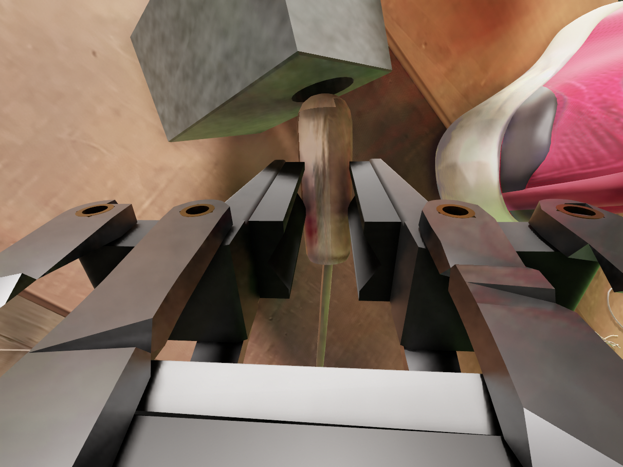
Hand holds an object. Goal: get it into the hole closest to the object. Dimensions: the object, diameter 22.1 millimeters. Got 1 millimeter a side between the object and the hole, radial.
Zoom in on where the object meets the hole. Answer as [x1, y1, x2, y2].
[160, 20, 420, 280]
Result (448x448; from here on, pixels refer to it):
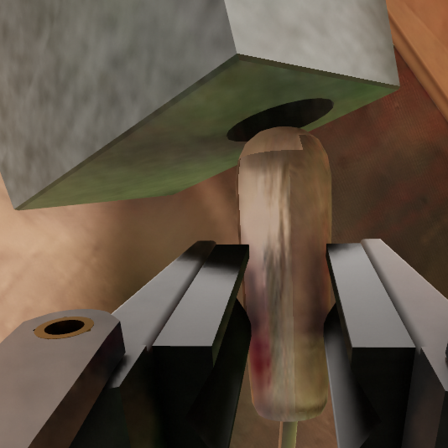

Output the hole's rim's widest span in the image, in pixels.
112 px

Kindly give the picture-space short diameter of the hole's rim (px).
28 px

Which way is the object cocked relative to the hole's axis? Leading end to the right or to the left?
right

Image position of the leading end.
(281, 130)

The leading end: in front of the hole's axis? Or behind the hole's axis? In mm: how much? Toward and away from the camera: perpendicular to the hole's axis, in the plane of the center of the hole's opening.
behind, 3.2 mm

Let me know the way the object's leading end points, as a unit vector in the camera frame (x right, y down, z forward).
[-0.04, -0.97, -0.25]

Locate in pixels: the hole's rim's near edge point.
(276, 106)

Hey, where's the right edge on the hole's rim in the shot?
(334, 104)

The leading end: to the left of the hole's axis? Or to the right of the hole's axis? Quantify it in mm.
0.0 mm

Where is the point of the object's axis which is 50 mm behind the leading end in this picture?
(288, 345)

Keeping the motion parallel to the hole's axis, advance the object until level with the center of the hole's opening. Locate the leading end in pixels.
(280, 125)
